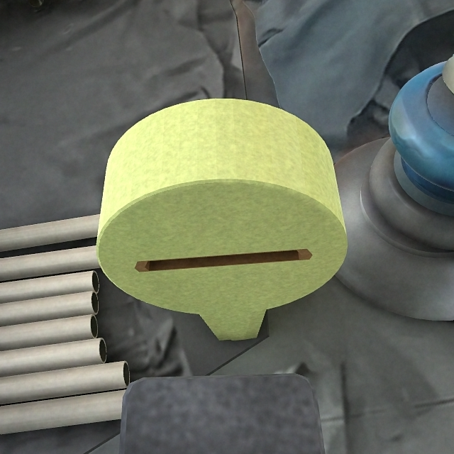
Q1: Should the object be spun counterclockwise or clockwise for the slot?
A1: Counterclockwise
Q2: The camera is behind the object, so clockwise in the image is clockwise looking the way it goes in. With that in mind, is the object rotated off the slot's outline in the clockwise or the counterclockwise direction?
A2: It's rotated off in the clockwise direction.
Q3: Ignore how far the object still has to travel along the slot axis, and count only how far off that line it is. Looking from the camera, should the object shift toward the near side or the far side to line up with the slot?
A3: Far side
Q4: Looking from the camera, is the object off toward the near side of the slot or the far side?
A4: Near side
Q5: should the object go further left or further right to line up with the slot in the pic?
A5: further right
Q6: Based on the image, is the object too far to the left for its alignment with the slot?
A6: Yes
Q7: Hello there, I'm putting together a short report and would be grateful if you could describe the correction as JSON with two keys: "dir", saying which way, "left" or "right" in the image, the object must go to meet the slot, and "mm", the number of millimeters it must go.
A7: {"dir": "right", "mm": 1.9}
